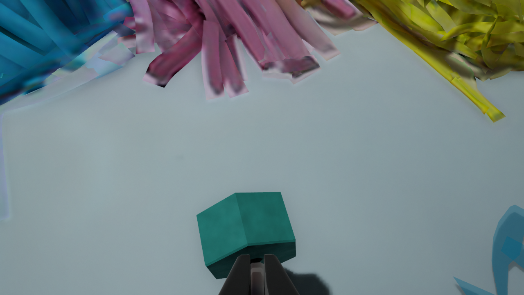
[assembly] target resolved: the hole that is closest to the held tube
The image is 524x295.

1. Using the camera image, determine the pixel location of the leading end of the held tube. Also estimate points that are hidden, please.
[257, 265]
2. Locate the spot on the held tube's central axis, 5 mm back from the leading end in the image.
[257, 282]
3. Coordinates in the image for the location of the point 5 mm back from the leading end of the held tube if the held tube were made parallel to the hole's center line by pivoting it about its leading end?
[261, 282]
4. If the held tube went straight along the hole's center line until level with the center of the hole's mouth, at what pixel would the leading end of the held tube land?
[255, 257]
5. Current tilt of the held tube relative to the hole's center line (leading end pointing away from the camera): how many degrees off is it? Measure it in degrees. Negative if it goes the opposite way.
6
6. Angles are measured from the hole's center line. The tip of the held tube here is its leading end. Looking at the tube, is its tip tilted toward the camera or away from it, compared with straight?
away
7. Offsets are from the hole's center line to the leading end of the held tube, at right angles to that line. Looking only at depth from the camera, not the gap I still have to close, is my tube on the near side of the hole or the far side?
It's on the near side.
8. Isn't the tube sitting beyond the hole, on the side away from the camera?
No
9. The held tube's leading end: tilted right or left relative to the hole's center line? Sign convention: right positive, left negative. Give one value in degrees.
13
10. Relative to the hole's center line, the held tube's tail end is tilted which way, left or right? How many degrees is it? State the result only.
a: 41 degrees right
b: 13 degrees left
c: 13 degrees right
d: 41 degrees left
b
